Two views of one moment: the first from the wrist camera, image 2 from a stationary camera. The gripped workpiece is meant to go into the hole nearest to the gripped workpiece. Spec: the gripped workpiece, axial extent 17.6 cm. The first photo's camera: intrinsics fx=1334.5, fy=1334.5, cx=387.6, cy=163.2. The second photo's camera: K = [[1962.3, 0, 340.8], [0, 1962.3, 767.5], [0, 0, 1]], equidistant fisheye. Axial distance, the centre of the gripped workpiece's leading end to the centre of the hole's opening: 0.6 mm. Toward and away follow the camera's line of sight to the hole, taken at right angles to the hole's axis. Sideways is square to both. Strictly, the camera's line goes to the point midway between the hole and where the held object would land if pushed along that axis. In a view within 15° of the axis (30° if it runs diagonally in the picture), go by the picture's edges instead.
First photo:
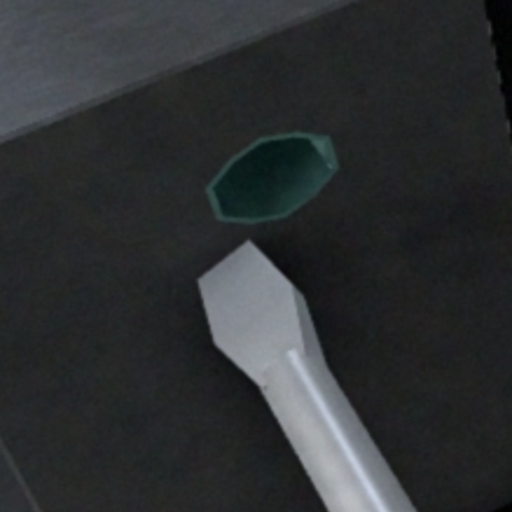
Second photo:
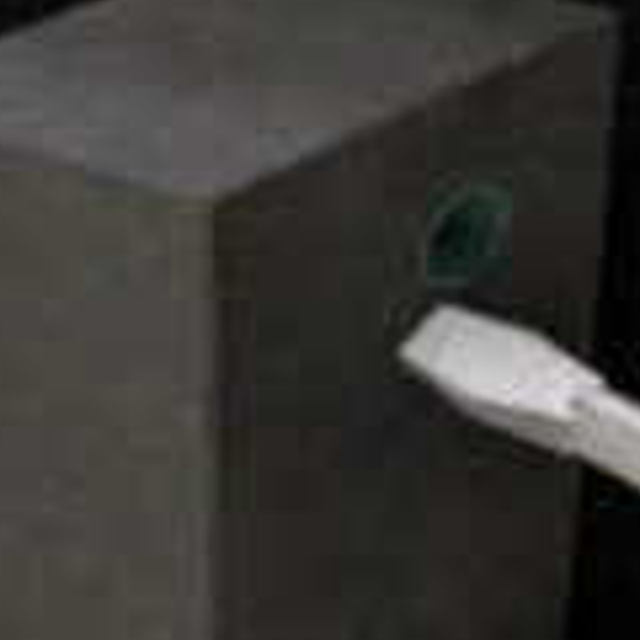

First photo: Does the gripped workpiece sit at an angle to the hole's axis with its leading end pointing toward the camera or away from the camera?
toward

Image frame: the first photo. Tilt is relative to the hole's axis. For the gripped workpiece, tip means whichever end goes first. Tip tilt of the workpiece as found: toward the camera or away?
As found, the tip is tilted 10° toward the camera.

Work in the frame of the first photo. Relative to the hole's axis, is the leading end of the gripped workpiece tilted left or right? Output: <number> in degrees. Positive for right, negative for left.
-1

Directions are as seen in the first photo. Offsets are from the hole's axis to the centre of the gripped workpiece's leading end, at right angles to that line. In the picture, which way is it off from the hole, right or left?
left

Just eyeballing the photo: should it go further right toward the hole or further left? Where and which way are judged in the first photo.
It should go further right.

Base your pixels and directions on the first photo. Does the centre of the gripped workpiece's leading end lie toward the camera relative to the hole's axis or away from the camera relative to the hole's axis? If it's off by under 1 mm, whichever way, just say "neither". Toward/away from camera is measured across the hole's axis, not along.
away
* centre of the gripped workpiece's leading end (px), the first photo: (225, 262)
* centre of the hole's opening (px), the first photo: (273, 178)
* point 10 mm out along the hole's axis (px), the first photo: (317, 243)
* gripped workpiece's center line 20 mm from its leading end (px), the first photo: (331, 441)
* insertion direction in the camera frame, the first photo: [-0.39, -0.47, 0.79]
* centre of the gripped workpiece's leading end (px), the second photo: (421, 331)
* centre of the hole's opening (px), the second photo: (464, 236)
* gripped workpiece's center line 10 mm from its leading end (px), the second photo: (537, 392)
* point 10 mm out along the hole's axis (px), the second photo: (581, 276)
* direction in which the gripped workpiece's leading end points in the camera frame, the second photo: [-0.80, -0.50, 0.32]
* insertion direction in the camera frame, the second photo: [-0.79, -0.40, 0.46]
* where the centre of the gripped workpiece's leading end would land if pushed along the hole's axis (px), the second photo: (414, 329)
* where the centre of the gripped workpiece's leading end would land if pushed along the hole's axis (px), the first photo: (223, 258)
